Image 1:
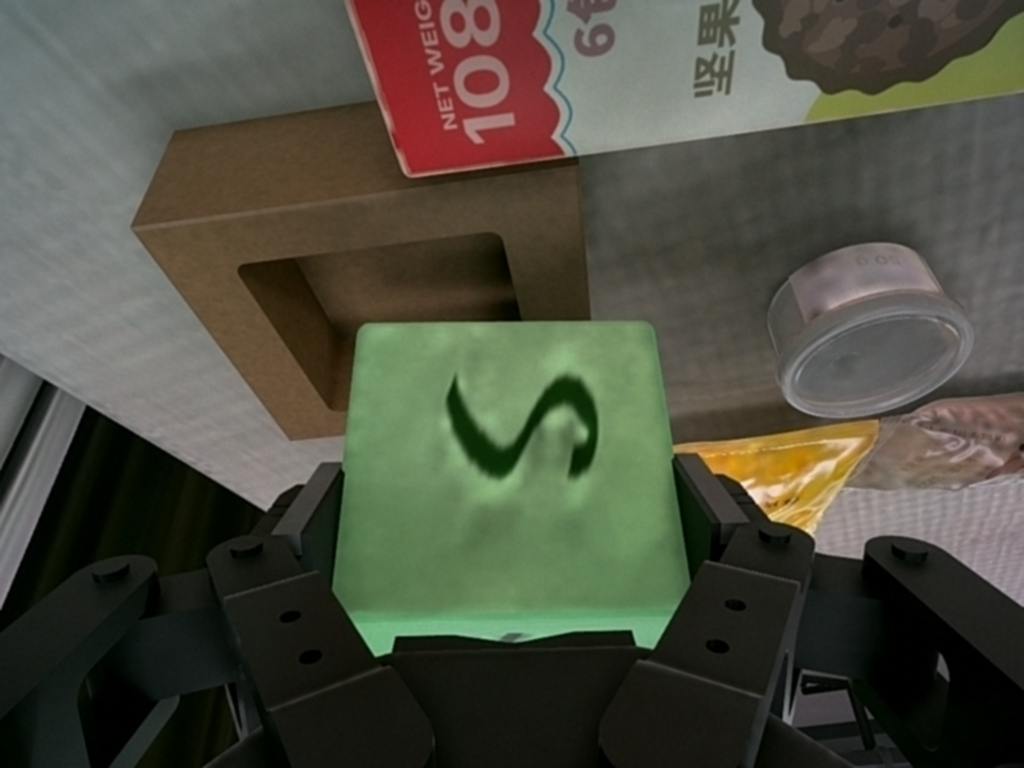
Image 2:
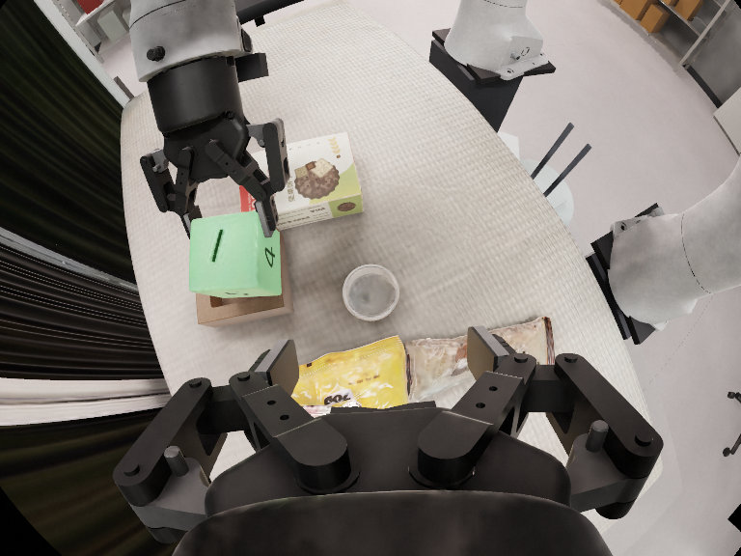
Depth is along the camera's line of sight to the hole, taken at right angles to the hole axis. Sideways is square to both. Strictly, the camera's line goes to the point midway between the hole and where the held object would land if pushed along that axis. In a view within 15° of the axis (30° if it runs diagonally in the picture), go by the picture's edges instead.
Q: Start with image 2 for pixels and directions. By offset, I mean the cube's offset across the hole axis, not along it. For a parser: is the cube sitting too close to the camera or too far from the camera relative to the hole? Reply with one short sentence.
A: It is too close to the camera.
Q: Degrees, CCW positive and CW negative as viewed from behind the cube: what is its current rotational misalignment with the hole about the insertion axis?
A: -9°
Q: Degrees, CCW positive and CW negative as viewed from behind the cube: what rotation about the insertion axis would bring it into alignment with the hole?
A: 9°
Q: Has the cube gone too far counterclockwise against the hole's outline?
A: No
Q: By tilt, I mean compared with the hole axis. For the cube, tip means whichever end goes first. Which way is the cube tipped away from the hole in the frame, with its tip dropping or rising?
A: rising
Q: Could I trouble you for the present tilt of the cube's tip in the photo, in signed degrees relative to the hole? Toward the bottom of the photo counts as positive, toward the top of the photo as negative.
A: -5°
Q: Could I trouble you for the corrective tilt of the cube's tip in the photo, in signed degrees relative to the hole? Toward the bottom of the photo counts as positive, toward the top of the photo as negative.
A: +5°
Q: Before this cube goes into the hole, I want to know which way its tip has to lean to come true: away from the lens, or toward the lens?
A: Toward the lens
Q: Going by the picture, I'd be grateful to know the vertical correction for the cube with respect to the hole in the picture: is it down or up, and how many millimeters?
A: Down, 18.3 mm
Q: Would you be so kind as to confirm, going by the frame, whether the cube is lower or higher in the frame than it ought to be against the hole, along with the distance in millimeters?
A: Higher, 18.3 mm
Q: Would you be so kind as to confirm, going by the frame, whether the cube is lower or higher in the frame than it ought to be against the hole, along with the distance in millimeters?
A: Higher, 18.3 mm
